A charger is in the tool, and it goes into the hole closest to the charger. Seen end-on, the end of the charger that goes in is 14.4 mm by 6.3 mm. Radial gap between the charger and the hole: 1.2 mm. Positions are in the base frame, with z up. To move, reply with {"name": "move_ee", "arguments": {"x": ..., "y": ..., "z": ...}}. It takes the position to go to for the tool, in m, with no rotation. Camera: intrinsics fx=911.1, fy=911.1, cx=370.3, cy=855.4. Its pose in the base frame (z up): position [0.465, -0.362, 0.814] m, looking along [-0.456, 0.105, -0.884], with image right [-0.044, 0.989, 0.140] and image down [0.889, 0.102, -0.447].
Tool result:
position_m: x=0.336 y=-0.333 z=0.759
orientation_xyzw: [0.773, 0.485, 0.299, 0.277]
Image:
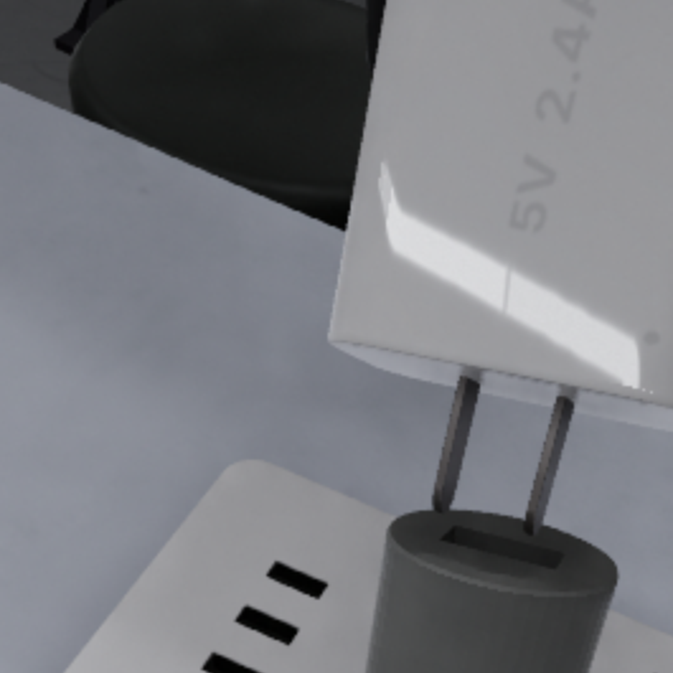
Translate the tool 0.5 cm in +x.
{"name": "move_ee", "arguments": {"x": 0.341, "y": -0.333, "z": 0.759}}
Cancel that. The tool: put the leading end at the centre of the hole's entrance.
{"name": "move_ee", "arguments": {"x": 0.336, "y": -0.329, "z": 0.755}}
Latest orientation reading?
[0.773, 0.485, 0.299, 0.277]
